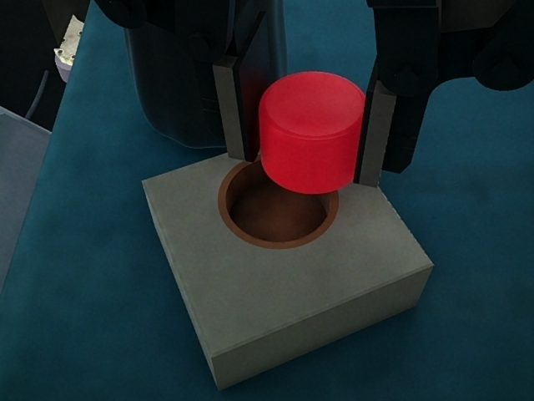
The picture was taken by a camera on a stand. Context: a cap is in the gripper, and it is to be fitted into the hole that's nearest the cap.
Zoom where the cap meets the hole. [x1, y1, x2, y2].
[160, 0, 450, 290]
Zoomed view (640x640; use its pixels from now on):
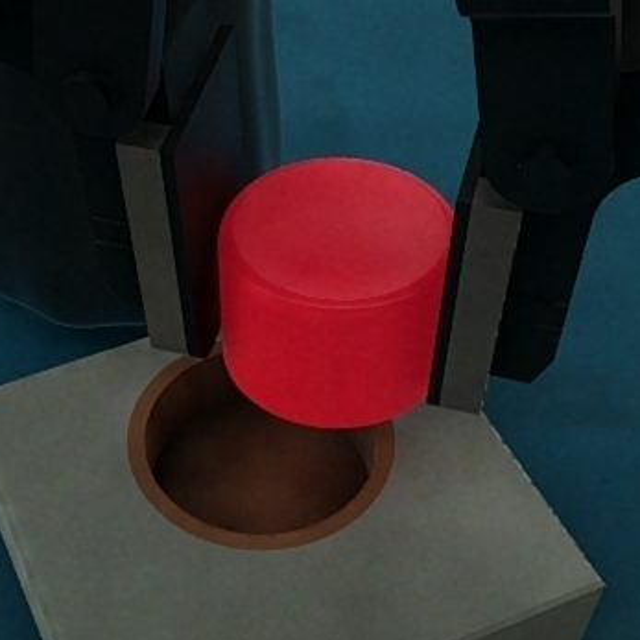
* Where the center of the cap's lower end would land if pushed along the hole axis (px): [329, 404]
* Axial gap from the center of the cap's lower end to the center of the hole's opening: 1.30 cm
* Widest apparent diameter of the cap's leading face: 224 px
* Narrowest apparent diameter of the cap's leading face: 158 px
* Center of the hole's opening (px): [260, 436]

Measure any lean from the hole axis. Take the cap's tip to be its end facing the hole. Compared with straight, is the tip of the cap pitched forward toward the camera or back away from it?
The tip is pitched forward toward the camera.
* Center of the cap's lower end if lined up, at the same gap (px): [261, 376]
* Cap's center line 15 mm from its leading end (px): [338, 259]
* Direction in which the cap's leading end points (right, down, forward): [0.03, 0.65, 0.76]

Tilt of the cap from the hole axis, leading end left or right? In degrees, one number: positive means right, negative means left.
1

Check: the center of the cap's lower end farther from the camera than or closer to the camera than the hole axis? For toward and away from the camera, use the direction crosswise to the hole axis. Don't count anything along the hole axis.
Farther

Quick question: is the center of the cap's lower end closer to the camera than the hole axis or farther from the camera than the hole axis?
Farther
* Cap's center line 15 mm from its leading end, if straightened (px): [341, 264]
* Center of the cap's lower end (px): [334, 343]
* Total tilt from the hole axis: 4°
